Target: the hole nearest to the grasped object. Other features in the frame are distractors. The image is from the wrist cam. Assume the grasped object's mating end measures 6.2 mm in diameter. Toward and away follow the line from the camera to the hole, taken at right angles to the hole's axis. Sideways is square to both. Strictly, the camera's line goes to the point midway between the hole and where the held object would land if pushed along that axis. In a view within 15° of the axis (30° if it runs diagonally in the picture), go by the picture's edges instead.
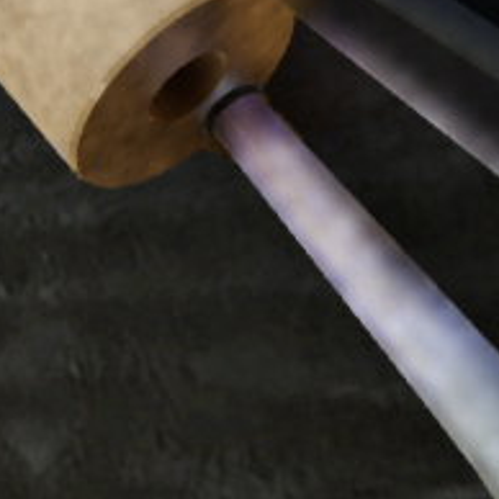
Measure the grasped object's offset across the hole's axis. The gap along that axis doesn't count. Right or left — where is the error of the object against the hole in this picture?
Right
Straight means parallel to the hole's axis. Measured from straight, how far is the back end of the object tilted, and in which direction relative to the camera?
2°, away from the camera
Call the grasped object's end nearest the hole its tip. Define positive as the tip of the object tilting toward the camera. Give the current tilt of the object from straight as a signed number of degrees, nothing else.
2
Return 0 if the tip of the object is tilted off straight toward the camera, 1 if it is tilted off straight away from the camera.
0
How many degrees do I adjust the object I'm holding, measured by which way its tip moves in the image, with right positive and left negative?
-2°
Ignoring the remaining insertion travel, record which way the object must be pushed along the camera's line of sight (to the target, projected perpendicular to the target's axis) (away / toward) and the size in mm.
Toward, 7.7 mm
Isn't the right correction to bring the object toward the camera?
Yes
